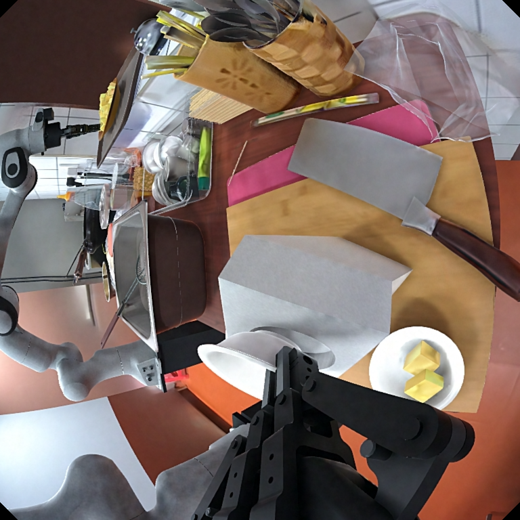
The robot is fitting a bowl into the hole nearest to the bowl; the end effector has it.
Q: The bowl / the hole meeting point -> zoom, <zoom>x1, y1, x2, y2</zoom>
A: <zoom>170, 200, 390, 420</zoom>
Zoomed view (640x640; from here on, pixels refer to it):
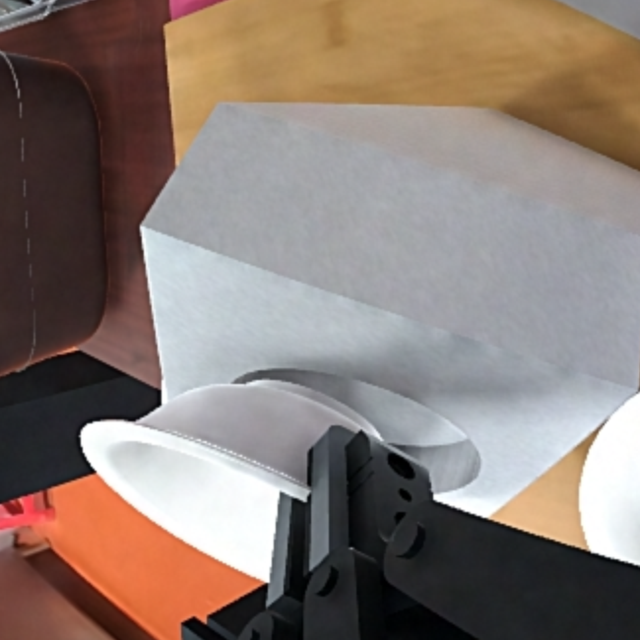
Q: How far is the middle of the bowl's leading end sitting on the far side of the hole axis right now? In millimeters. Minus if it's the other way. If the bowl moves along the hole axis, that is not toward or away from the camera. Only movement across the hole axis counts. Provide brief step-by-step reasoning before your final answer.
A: Leading end at (310, 425), hole at (350, 440)
Gap along the axis ≈ 3.1 mm
Pushed straight in, it lands at (314, 415)
Its miss has a component of 12.1 px to the near side
Scale that way ≈ 1.44 px/mm
Offset = 12.1 / 1.44 = 8.4 mm
Final answer: -8.4
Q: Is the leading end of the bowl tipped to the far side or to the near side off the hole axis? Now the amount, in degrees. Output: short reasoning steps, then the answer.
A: Leading end at (310, 425)
30 mm back along its center line: (261, 525)
If it were straight, that would be at (269, 529)
The difference has a component of 0.6 px to the near side
At about 0.93 px/mm, that's 0.6 / 0.93 = 0.6 mm
Its tail end leans asin(0.6 / 30) = 1° that way, so its leading end points to the far side
Final answer: 1° to the far side
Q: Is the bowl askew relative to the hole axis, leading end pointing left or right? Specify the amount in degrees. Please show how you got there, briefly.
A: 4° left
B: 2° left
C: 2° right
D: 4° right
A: Leading end at (310, 425)
30 mm back along its center line: (261, 525)
If it were straight, that would be at (269, 529)
The difference has a component of 8.8 px left
At about 4.15 px/mm, that's 8.8 / 4.15 = 2.1 mm
Its tail end leans asin(2.1 / 30) = 4° that way, so its leading end points right
Final answer: D
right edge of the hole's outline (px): (475, 479)
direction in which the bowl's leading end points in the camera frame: [0.42, -0.65, 0.63]
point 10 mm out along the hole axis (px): (338, 472)
